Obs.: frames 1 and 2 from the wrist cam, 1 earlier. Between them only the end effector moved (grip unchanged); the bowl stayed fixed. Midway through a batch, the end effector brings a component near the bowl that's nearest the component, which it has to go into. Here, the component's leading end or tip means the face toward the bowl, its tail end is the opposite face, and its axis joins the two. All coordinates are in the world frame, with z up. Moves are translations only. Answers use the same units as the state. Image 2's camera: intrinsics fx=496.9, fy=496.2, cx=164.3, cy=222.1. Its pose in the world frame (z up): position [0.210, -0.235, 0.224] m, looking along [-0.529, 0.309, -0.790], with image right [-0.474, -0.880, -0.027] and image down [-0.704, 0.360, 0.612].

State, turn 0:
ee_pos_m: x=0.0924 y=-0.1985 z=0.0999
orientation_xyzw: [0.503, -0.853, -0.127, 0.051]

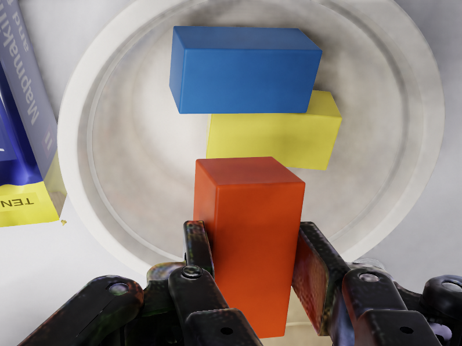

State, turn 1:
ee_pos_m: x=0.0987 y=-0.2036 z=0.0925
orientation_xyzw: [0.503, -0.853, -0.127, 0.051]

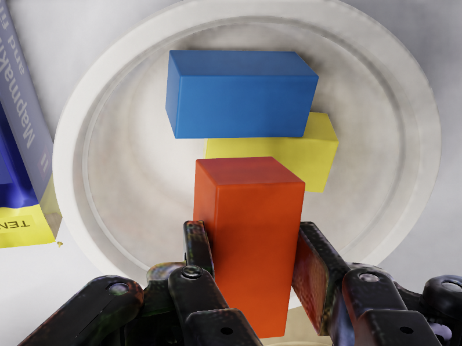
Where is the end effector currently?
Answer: x=0.0987 y=-0.2036 z=0.0925

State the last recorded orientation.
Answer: [0.503, -0.853, -0.127, 0.051]

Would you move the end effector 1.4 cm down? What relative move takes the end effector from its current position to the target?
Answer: x=0.0000 y=0.0000 z=-0.0140

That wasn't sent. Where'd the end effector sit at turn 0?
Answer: x=0.0924 y=-0.1985 z=0.0999
